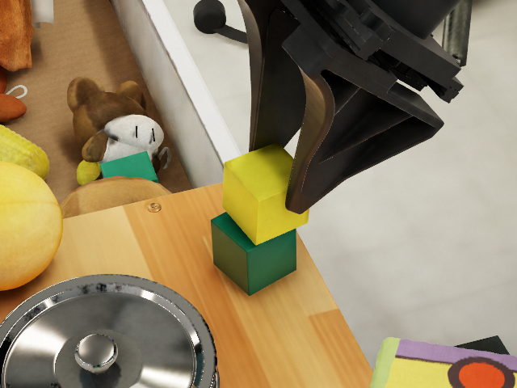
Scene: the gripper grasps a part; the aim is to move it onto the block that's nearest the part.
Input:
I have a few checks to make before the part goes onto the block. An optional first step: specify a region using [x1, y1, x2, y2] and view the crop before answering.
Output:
[180, 110, 360, 290]
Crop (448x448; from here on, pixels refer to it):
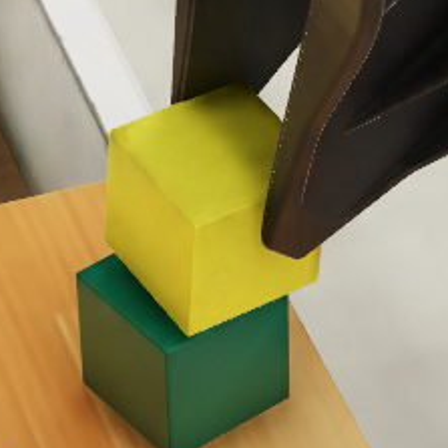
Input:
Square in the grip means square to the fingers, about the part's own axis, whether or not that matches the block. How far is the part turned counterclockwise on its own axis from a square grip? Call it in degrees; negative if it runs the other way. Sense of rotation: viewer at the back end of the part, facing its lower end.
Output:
1
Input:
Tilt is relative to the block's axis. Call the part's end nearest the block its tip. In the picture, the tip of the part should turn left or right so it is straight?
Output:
right
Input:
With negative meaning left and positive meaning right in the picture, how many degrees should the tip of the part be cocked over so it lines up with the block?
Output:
4°
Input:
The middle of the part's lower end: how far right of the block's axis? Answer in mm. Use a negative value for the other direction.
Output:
5.7
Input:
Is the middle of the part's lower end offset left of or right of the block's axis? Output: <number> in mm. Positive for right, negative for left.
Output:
5.7
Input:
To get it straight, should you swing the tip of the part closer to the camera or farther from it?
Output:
closer
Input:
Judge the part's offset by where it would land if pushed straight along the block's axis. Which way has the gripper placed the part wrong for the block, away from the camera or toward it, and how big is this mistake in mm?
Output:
Away from the camera, 2.3 mm.
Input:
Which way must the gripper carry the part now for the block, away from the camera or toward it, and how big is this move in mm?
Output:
Toward the camera, 2.3 mm.
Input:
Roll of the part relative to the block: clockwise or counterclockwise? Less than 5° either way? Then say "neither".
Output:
neither
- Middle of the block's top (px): (181, 278)
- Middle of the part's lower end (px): (211, 261)
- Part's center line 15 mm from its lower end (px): (215, 204)
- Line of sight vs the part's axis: 45°
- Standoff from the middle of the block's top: 2.0 mm
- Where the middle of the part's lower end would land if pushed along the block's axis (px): (211, 269)
